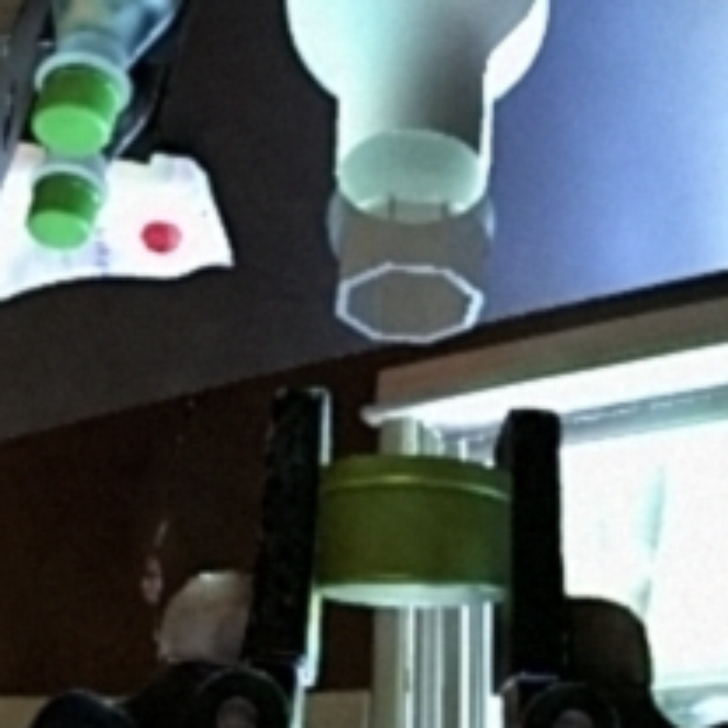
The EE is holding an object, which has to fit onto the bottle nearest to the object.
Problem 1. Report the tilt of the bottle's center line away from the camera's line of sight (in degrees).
58 deg
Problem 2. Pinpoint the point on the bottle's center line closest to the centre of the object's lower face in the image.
(403, 475)
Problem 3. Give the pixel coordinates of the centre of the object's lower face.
(414, 479)
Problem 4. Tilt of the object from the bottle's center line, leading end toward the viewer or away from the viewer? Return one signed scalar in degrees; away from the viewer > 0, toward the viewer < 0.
-8
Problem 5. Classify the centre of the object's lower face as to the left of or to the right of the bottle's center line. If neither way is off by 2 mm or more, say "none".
none
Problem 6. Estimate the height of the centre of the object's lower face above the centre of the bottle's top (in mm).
27 mm
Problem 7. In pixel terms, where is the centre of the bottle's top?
(408, 305)
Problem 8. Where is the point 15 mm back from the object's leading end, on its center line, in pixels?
(410, 589)
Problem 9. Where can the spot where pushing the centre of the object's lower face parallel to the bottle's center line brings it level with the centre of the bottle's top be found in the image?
(417, 311)
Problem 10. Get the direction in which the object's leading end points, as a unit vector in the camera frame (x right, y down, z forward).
[0.03, -0.96, 0.28]
